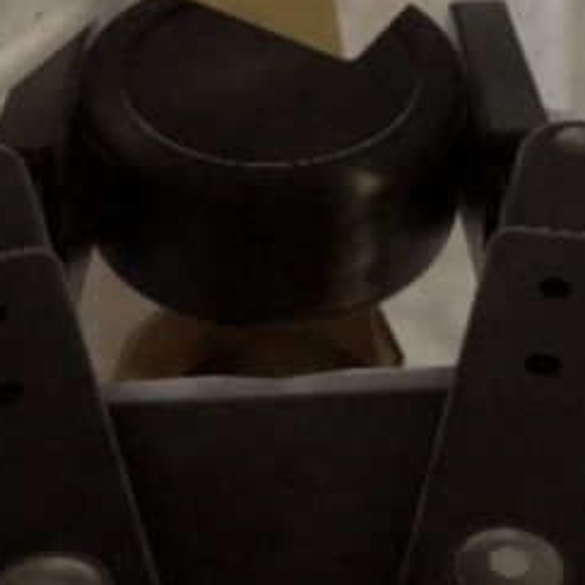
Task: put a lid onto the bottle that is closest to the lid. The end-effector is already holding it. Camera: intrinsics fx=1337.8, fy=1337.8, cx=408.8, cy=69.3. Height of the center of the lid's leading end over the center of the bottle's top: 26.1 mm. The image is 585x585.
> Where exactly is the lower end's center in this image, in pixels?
[274, 193]
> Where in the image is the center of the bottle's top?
[254, 377]
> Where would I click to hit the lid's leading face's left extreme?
[84, 219]
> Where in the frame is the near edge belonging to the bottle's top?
[282, 508]
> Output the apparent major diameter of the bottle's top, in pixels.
301 px
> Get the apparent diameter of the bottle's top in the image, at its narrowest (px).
241 px
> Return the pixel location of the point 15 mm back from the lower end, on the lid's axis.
[271, 93]
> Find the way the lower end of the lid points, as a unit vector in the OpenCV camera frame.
[-0.04, 0.81, 0.58]
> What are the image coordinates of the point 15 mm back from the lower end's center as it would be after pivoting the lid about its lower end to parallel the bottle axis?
[255, 102]
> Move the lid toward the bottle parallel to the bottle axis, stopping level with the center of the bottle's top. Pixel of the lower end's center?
[302, 326]
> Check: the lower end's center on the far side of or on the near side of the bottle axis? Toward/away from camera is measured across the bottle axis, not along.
far side
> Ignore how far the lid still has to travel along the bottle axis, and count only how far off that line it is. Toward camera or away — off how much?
6.1 mm away from the camera.
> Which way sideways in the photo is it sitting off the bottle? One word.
right
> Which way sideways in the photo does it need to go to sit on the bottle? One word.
left
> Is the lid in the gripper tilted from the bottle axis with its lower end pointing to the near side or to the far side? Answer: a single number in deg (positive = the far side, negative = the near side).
-5
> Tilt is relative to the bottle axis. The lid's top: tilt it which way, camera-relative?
Toward the camera.
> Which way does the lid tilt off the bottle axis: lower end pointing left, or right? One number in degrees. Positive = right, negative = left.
-8
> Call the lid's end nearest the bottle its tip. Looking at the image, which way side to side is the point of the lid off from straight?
Left
